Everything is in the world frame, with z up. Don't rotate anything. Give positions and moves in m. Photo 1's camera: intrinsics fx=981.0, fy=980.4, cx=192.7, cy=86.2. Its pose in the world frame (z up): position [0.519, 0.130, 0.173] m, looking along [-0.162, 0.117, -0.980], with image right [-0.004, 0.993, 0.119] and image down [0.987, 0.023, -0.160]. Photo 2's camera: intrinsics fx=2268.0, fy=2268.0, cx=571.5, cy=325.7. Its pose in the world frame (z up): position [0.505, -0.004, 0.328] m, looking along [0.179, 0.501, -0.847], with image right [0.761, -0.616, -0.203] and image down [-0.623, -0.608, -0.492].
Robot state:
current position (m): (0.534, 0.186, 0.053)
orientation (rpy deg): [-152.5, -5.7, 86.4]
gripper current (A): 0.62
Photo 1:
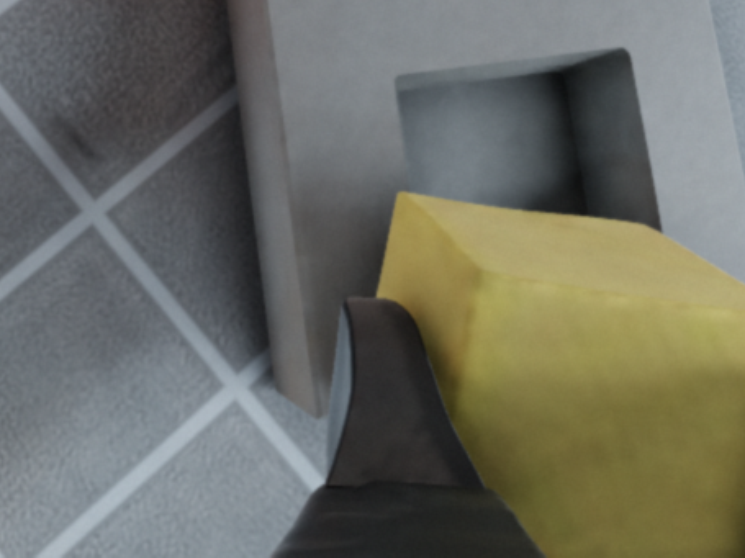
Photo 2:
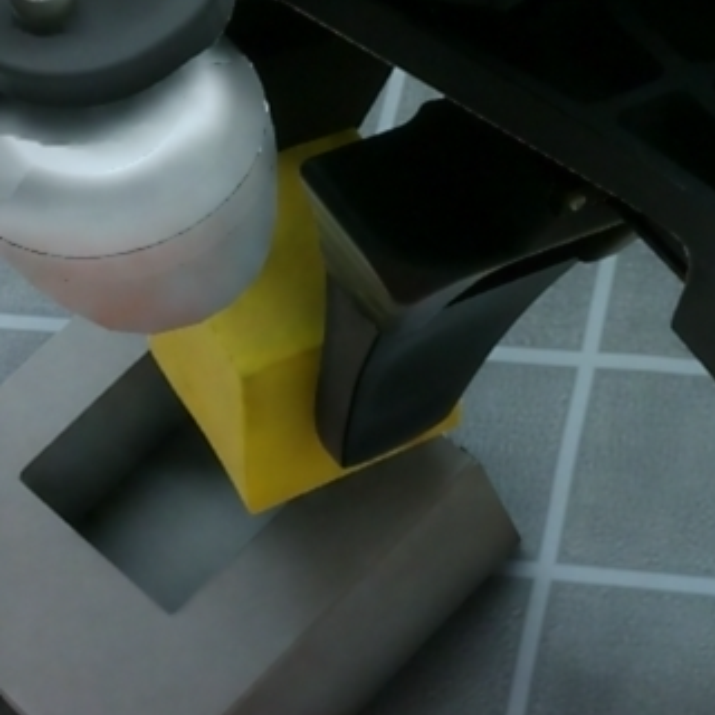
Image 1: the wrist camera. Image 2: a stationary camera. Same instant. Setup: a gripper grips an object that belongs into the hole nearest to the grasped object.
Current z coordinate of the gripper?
0.053 m
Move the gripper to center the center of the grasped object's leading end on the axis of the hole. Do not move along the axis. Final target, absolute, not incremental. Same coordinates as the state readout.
(0.514, 0.199, 0.053)
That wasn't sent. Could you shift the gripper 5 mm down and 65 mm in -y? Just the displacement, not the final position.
(0.000, -0.065, -0.005)
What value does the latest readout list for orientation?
[-152.5, -5.7, 86.4]
